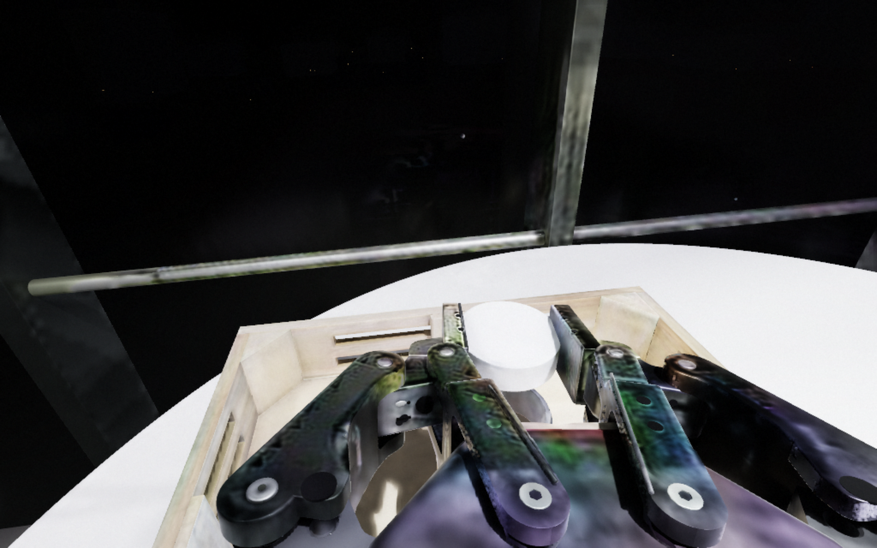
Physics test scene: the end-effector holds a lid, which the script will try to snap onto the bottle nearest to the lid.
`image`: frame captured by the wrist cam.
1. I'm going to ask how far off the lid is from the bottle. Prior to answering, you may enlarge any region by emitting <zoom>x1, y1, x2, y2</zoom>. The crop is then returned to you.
<zoom>440, 290, 630, 480</zoom>
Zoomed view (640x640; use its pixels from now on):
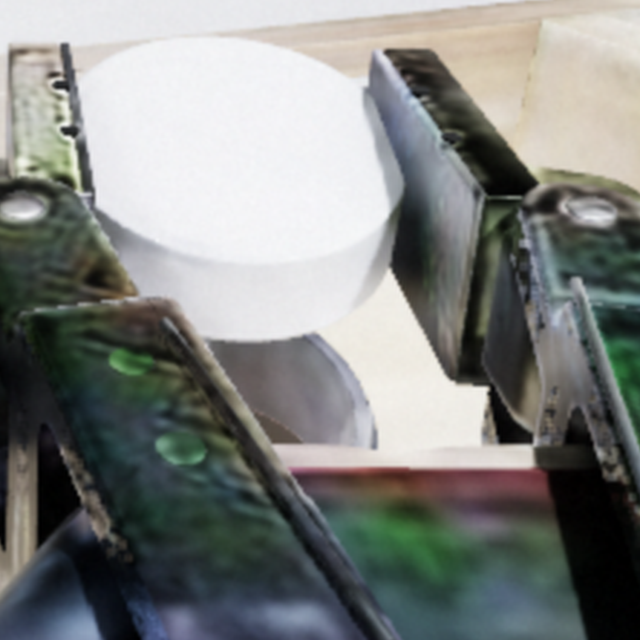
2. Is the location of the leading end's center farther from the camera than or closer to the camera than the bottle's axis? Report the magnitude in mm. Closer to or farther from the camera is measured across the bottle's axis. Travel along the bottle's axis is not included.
Farther, 11.0 mm
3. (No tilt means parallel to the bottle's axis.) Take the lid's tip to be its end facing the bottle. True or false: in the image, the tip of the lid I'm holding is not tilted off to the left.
False
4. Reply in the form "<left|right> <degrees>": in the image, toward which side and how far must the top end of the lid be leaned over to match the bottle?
left 2
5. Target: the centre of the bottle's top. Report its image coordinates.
(220, 400)
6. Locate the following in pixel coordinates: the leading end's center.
(219, 213)
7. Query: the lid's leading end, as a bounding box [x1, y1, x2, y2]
[49, 107, 392, 343]
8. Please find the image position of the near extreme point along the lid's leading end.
(205, 340)
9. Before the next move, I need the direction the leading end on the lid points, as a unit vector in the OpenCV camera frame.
[-0.02, 0.85, 0.53]
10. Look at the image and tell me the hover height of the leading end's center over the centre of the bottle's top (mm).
19.2 mm
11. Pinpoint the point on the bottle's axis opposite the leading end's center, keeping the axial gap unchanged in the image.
(232, 282)
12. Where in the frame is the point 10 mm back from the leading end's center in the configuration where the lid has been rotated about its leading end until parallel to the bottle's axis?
(225, 147)
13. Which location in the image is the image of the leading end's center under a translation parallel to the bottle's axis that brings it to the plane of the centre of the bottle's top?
(208, 329)
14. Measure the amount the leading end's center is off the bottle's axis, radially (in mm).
11.2 mm
